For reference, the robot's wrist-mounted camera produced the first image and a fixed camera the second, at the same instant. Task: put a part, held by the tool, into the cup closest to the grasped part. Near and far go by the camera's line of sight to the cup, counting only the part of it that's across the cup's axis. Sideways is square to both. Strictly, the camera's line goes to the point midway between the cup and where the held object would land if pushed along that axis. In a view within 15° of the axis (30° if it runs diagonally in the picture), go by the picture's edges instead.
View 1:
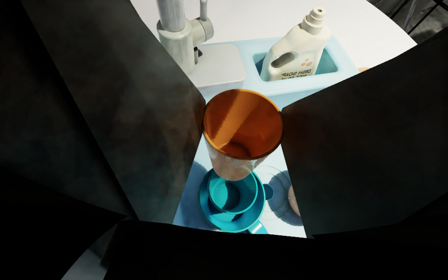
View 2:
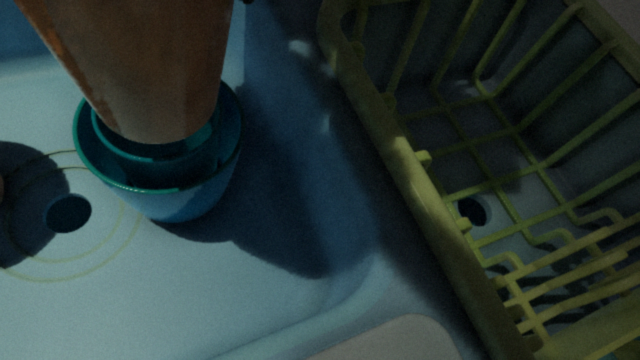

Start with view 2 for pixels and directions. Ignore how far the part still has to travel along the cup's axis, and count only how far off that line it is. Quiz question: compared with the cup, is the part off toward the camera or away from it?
Toward it
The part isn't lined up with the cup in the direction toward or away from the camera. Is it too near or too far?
Too near
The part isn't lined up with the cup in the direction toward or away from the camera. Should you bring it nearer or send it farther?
Farther
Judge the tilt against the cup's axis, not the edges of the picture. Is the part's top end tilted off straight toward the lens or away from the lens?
Toward the lens, 4.0 degrees.
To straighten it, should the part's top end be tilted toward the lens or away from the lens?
Away from the lens, 4.0 degrees.
